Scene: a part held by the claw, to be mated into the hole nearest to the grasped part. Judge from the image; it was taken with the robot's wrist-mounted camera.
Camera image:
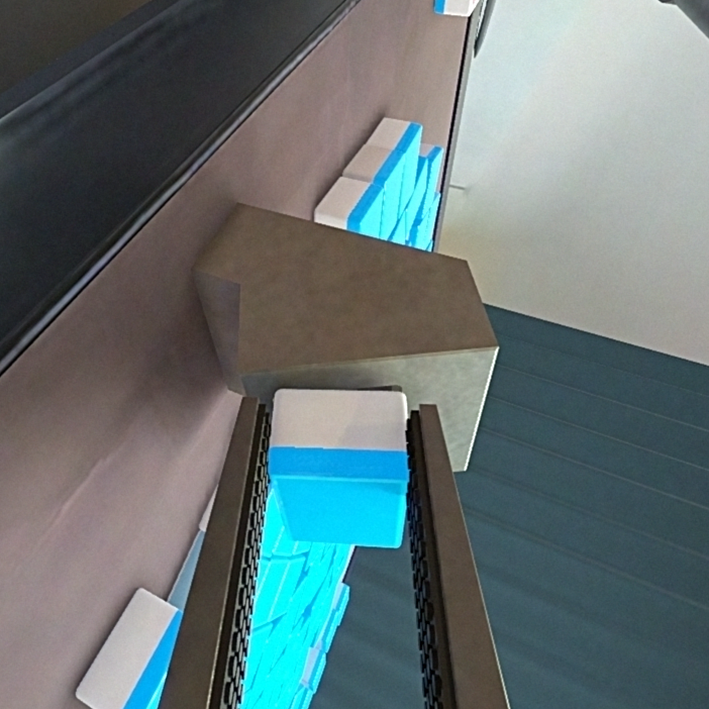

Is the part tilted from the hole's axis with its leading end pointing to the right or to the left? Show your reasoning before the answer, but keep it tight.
Leading end at (342, 433)
20 mm back along its center line: (340, 497)
If it were straight, that would be at (349, 497)
The difference has a component of 8.2 px to the left
At about 3.49 px/mm, that's 8.2 / 3.49 = 2.3 mm
Its back end leans asin(2.3 / 20) = 7° that way, so its leading end points to the right
Answer: right

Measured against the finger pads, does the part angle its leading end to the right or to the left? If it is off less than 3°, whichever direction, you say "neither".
neither

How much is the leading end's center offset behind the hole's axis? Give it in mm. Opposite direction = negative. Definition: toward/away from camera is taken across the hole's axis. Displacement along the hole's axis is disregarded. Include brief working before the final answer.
Leading end at (342, 433), hole at (341, 433)
Gap along the axis ≈ 2.8 mm
Pushed straight in, it lands at (341, 425)
Its miss has a component of 8.6 px toward the viewer
Scale that way ≈ 1.51 px/mm
Offset = 8.6 / 1.51 = 5.7 mm
Answer: -5.7

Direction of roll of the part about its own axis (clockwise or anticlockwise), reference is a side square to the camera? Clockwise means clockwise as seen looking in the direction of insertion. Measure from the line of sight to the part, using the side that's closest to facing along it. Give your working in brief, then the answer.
Across its leading end, its midline runs from (284, 431) to (401, 435)
Square to the camera, that would run from (283, 430) to (401, 436)
So it's rolled about 2° anticlockwise
Answer: anticlockwise
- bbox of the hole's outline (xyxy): [271, 384, 402, 472]
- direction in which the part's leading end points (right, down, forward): [0.09, -0.72, 0.69]
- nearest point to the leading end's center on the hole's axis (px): (341, 441)
